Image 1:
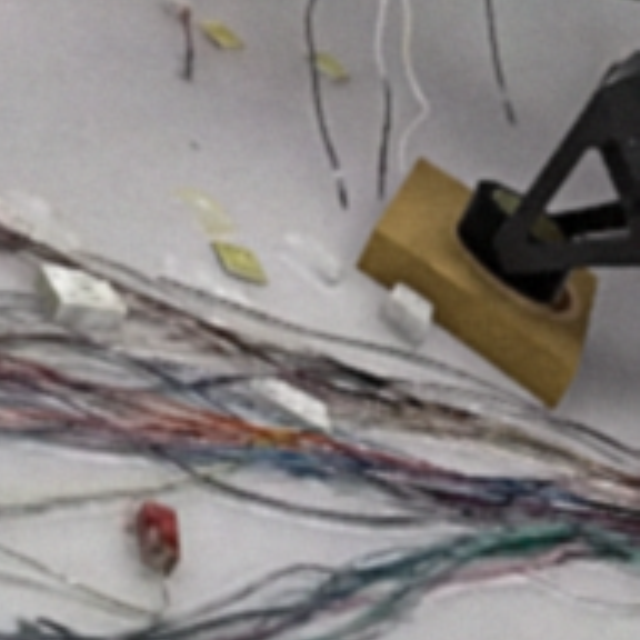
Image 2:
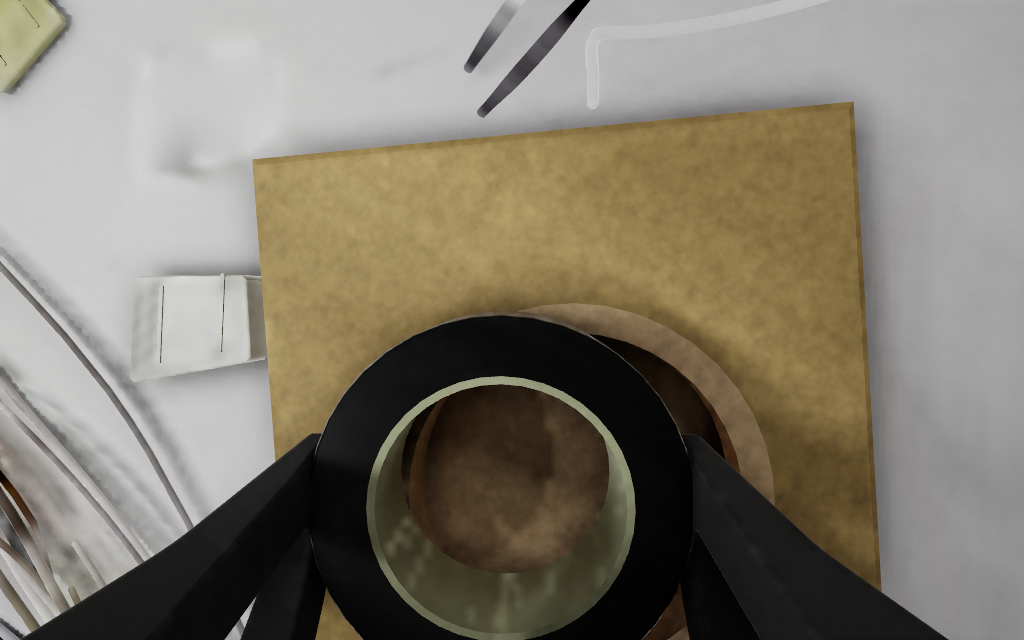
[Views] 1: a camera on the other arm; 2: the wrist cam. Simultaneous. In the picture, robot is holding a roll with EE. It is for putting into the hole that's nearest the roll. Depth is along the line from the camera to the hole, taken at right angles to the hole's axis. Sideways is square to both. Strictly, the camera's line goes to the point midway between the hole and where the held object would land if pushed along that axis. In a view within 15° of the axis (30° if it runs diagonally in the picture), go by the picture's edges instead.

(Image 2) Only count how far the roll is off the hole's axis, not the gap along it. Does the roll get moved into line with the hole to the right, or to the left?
right
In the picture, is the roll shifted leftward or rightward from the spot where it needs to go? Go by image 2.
It's shifted leftward.
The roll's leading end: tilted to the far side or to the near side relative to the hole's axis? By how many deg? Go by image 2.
0 degrees
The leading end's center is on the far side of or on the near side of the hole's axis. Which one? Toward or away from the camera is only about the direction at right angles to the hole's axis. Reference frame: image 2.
Near side
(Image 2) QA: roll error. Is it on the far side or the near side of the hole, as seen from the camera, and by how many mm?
Near side, 2.8 mm
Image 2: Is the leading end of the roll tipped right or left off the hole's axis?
Left
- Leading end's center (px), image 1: (506, 263)
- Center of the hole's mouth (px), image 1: (518, 267)
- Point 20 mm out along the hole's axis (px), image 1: (539, 225)
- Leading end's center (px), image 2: (505, 470)
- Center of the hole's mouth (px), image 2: (571, 499)
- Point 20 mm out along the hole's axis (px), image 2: (570, 539)
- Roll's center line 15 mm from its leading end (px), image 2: (501, 497)
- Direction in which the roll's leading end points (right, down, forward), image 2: [0.02, -0.05, 1.00]
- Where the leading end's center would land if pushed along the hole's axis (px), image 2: (506, 467)
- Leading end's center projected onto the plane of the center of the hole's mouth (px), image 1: (504, 268)
